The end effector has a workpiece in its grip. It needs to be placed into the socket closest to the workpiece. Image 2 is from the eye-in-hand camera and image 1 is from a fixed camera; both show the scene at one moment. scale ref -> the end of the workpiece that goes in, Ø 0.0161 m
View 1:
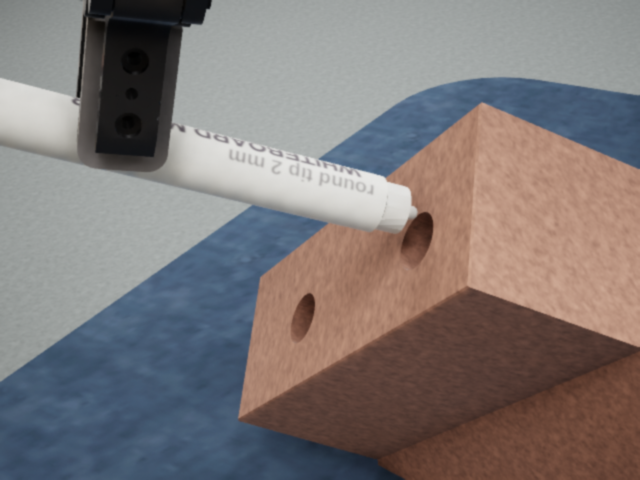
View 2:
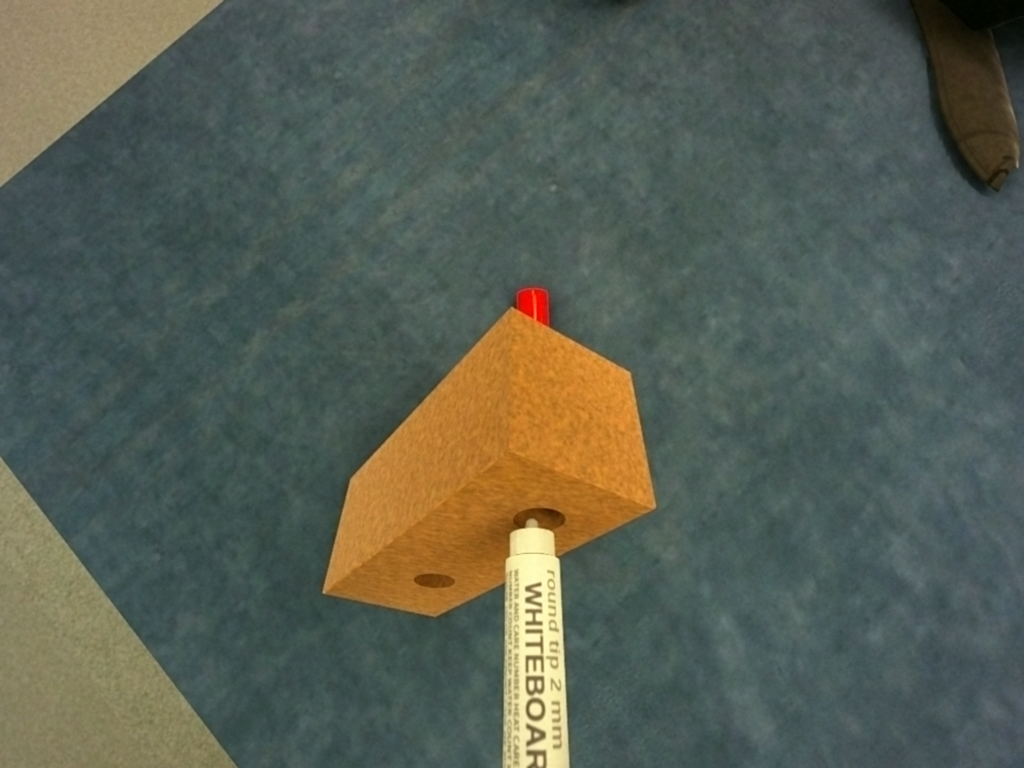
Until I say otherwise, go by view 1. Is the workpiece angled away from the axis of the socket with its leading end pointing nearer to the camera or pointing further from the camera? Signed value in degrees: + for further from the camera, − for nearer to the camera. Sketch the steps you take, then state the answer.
If it were straight, the workpiece would be seen about 64° from end-on
It's seen about 67° from end-on
Its rear end leans 67 - 64 = 3° further from the camera, so its leading end points nearer to the camera
=> -3

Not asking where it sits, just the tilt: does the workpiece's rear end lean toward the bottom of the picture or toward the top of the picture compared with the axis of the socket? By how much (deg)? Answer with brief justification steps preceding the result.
Leading end at x=416, y=214
50 mm back along its center line: x=249, y=173
If it were straight, that would be at x=257, y=154
The difference has a component of 20.2 px toward the bottom of the picture
At about 3.76 px/mm, that's 20.2 / 3.76 = 5.4 mm
Its rear end leans asin(5.4 / 50) = 6° that way, so its leading end points toward the top of the picture
=> down, 6 deg

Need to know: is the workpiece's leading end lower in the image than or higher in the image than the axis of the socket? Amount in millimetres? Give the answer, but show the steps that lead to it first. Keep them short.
Leading end at x=416, y=214, socket at x=416, y=240
Gap along the axis ≈ 2.8 mm
Pushed straight in, it lands at x=425, y=217
Its miss has a component of 25.0 px toward the top of the picture
Scale that way ≈ 3.55 px/mm
Offset = 25.0 / 3.55 = 7.0 mm
=> higher, 7.0 mm
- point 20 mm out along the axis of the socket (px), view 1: x=355, y=218
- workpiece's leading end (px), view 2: x=531, y=518
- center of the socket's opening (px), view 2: x=539, y=519
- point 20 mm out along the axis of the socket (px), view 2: x=541, y=581
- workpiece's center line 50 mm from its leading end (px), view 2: x=535, y=707
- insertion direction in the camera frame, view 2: [0.01, -0.76, 0.65]
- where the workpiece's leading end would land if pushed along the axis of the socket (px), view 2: x=531, y=510

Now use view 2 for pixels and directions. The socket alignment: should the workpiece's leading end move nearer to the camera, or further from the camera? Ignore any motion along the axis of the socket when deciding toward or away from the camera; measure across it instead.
further

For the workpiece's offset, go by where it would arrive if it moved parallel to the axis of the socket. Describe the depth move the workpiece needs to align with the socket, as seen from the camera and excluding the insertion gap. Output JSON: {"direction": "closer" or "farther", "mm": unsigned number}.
{"direction": "farther", "mm": 6.6}
